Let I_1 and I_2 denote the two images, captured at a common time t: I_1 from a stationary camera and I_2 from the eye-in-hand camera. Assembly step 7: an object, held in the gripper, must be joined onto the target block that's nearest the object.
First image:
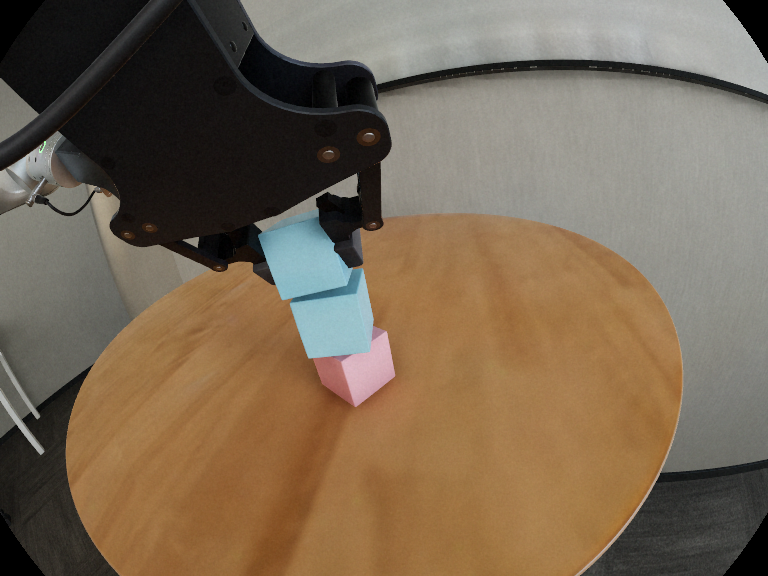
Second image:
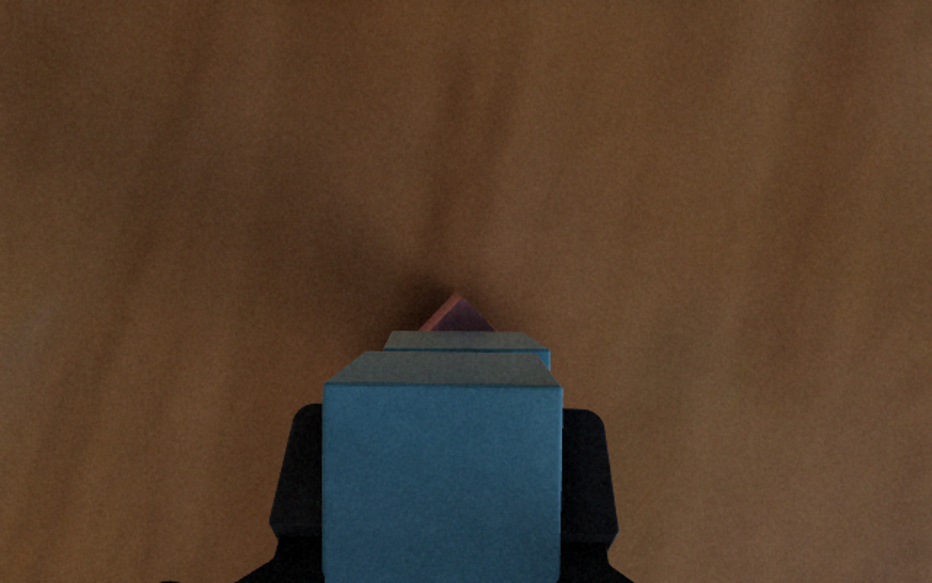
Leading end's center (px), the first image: [320, 279]
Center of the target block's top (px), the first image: [328, 283]
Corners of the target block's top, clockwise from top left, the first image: [305, 276], [363, 267], [357, 293], [288, 303]
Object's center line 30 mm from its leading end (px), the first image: [300, 217]
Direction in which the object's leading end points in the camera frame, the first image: [0.24, 0.89, 0.39]
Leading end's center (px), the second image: [450, 437]
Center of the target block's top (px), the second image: [466, 432]
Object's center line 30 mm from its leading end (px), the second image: [441, 503]
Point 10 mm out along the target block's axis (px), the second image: [470, 449]
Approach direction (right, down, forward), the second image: [-0.07, -0.04, 1.00]
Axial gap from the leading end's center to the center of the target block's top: 2.6 mm
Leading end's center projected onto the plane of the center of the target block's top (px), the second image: [449, 433]
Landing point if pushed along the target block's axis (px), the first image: [322, 284]

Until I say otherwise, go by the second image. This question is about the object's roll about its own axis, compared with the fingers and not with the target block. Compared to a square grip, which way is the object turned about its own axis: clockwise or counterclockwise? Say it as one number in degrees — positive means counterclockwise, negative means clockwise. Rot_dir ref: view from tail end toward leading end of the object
+0.6

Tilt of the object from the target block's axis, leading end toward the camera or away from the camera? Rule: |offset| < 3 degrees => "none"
none

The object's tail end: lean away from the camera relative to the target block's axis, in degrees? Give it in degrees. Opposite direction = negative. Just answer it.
-1.0
